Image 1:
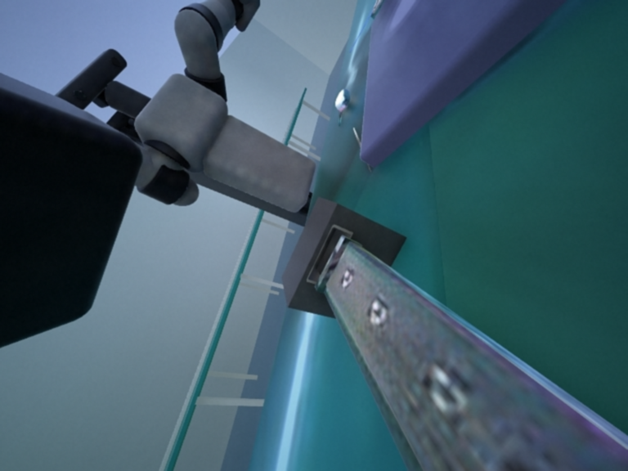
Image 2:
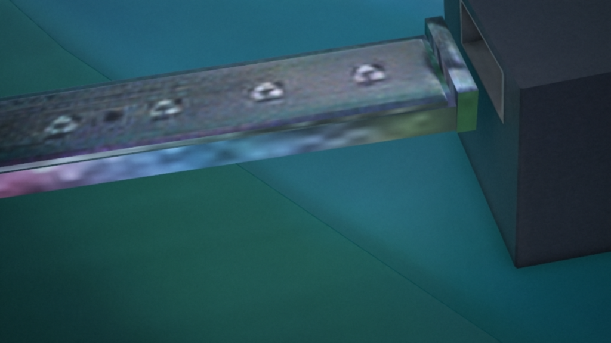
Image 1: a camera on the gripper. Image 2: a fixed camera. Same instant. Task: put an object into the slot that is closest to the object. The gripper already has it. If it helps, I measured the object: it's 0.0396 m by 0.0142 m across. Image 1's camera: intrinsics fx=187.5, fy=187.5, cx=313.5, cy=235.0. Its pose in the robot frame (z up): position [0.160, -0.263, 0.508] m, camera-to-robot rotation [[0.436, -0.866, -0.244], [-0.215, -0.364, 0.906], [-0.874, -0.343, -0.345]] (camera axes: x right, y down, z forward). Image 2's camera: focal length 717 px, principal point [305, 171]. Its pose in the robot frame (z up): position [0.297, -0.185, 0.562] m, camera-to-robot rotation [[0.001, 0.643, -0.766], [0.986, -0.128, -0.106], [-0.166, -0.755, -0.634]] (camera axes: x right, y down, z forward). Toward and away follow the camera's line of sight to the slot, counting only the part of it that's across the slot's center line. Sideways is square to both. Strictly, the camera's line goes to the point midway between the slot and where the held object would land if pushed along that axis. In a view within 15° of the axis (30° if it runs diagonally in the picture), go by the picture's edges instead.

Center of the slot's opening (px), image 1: [329, 257]
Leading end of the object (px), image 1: [336, 264]
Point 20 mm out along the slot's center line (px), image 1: [340, 270]
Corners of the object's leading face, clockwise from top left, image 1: [341, 234], [358, 242], [331, 292], [313, 286]
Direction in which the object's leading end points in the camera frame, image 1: [-0.21, -0.26, 0.94]
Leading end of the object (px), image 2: [458, 69]
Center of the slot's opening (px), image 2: [480, 56]
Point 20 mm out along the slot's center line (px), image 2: [410, 69]
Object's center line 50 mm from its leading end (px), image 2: [287, 94]
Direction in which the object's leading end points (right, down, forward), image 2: [0.99, -0.15, 0.00]
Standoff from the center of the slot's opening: 5.9 mm
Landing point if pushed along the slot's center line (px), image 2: [478, 65]
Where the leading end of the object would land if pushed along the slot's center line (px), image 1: [333, 261]
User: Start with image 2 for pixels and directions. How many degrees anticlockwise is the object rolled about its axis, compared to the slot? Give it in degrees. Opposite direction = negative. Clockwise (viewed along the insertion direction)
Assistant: -2
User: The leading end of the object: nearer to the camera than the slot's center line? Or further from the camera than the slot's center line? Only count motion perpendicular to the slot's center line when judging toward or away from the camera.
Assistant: Further
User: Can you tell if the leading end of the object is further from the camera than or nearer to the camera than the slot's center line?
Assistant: Further
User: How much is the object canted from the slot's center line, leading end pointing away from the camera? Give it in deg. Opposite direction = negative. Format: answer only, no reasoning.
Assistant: 2
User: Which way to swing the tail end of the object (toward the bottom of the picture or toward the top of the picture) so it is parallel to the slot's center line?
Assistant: Down
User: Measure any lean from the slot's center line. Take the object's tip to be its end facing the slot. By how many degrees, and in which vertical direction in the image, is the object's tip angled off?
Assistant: 2° down
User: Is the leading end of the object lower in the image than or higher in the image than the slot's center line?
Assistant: Lower
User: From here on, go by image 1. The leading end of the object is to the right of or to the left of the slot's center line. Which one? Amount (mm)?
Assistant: Right, 0.2 mm
